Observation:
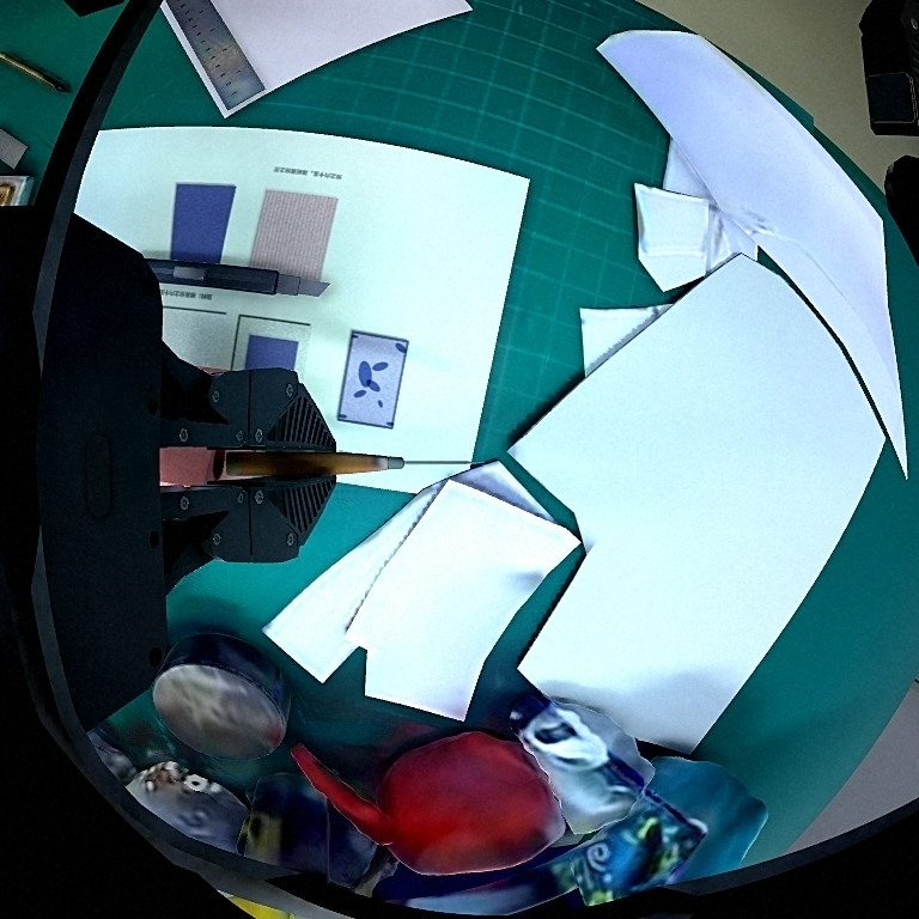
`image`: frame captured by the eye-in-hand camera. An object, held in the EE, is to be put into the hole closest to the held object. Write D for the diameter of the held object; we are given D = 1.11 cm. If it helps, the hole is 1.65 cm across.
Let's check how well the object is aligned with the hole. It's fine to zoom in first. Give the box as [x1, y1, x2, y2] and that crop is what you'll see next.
[190, 400, 320, 530]
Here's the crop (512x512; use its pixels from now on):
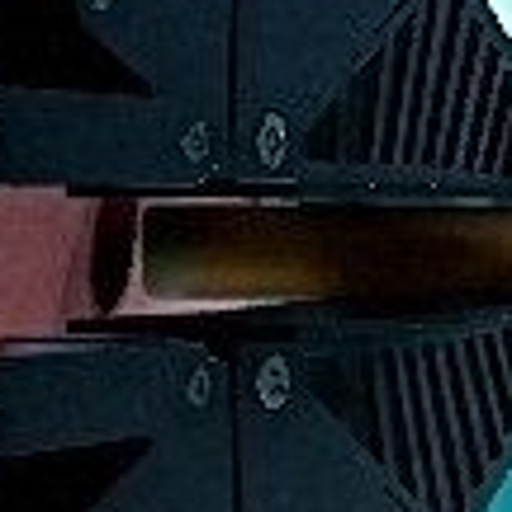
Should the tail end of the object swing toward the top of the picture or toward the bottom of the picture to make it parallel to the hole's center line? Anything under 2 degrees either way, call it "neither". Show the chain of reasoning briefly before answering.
Leading end at [141, 252]
30 mm back along its center line: [395, 251]
If it were straight, that would be at [391, 288]
The difference has a component of 37.4 px toward the top of the picture
At about 8.69 px/mm, that's 37.4 / 8.69 = 4.3 mm
Its tail end leans asin(4.3 / 30) = 8° that way, so its leading end points toward the bottom of the picture
=> Down
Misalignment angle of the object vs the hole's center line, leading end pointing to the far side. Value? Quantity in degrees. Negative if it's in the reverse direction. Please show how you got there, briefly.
If it were straight, the object would be seen about 74° from end-on
It's seen about 87° from end-on
Its tail end leans 87 - 74 = 13° to the far side, so its leading end points to the near side
=> -13
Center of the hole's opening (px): [115, 242]
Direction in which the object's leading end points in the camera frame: [-0.90, 0.00, -0.43]
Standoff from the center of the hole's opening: 3.4 mm
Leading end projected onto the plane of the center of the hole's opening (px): [115, 248]
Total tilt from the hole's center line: 15 degrees
